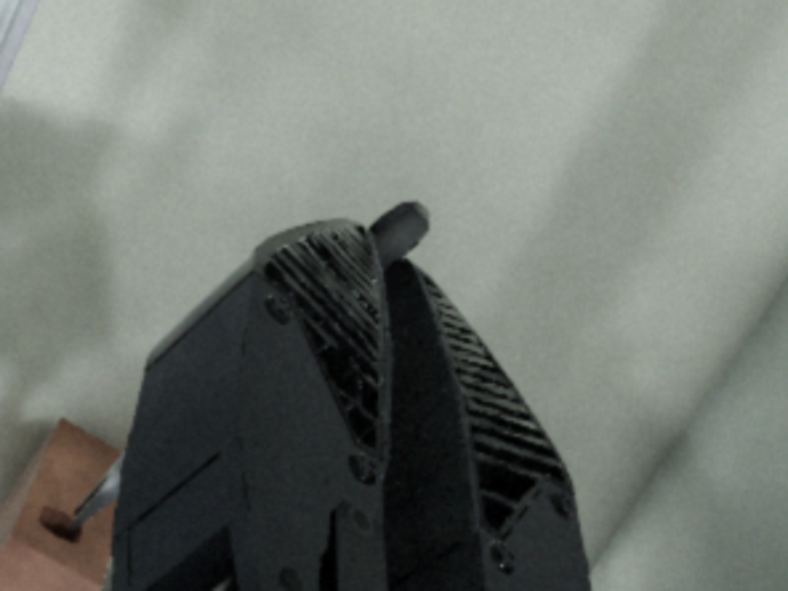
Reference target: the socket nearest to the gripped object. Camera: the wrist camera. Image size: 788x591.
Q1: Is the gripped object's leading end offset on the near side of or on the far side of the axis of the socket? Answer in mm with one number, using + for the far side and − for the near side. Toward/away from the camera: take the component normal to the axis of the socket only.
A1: -0.4
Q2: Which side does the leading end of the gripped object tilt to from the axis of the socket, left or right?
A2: left
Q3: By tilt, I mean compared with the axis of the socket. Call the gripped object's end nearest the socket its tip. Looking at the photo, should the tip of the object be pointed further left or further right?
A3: It should be pointed further right.
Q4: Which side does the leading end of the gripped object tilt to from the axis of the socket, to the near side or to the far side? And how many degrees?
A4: far side, 15°
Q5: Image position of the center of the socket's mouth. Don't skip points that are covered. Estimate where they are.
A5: (60, 524)
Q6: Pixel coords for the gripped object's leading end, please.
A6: (71, 521)
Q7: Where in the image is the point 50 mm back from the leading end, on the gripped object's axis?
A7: (197, 409)
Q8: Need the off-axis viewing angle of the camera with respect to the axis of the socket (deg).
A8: 57°
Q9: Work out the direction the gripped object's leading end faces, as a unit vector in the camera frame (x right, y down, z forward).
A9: [-0.66, 0.61, 0.44]
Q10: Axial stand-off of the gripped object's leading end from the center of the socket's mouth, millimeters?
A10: 2.5 mm
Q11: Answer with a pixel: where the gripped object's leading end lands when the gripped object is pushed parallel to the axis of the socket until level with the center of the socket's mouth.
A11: (65, 529)
